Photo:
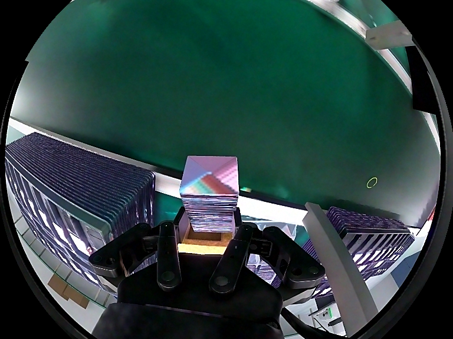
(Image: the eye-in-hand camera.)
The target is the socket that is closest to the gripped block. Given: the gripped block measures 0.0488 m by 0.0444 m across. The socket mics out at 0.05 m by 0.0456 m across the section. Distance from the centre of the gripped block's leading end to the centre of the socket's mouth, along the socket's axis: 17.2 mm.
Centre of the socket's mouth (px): x=203, y=227
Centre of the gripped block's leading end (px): x=213, y=216
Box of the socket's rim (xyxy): [182, 215, 221, 241]
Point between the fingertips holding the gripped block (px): x=210, y=214
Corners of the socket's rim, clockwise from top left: x=188, y=215, x=221, y=217, x=220, y=241, x=182, y=238
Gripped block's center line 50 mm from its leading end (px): x=211, y=196
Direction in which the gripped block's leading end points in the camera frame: [-0.03, 0.68, 0.73]
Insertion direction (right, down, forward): [-0.03, 0.91, 0.41]
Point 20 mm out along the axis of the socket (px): x=202, y=217
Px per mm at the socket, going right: 0.7
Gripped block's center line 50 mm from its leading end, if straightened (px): x=213, y=184
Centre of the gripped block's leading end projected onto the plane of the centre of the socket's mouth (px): x=213, y=225
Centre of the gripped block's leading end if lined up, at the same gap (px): x=202, y=218
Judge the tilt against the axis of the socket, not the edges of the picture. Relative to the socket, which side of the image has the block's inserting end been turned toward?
Right
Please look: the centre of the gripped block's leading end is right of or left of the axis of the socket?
Right
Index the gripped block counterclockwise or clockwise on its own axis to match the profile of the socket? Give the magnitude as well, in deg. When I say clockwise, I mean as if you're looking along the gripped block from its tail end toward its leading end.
Clockwise, 1.0°
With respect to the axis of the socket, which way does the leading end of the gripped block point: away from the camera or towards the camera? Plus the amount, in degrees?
Away, 22.6°
